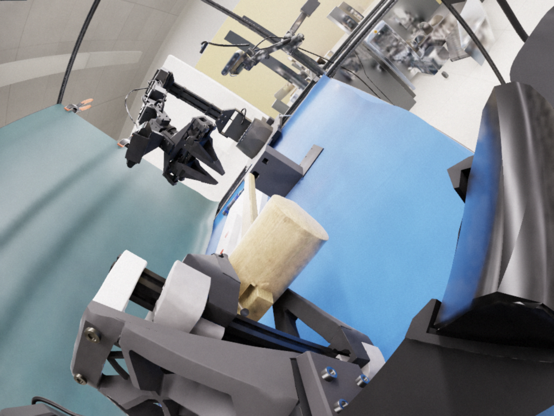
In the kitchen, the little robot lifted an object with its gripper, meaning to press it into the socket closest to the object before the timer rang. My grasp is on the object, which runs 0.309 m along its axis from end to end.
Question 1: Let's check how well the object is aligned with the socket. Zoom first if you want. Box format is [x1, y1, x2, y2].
[200, 140, 300, 240]
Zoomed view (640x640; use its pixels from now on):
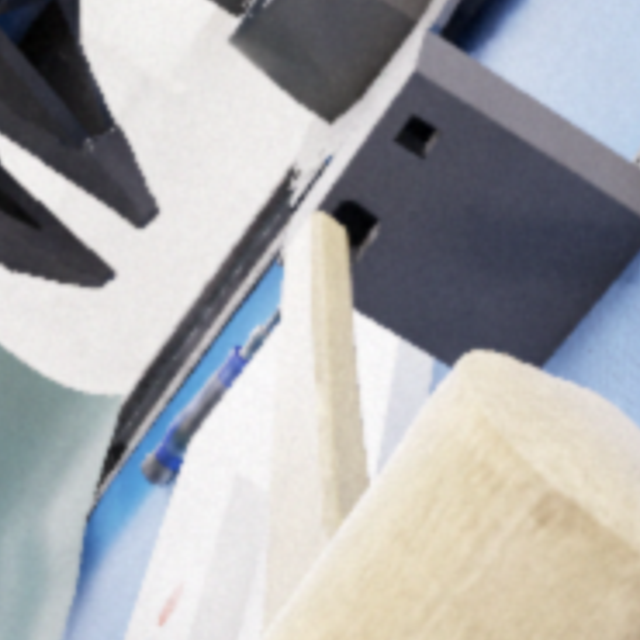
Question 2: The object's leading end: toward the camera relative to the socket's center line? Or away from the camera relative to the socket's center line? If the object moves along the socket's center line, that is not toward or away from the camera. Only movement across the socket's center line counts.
Toward
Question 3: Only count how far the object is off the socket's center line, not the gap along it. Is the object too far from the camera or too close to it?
Too close to the camera, by 7.9 mm.
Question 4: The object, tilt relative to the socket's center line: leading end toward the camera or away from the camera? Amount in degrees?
15 deg away
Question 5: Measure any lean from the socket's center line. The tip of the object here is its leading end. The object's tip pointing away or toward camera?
away
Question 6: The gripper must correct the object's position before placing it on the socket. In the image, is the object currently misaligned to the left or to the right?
To the left
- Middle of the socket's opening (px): (348, 233)
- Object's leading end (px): (316, 245)
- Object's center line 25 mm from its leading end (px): (317, 271)
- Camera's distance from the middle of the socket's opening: 45.8 cm
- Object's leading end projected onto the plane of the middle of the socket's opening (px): (330, 201)
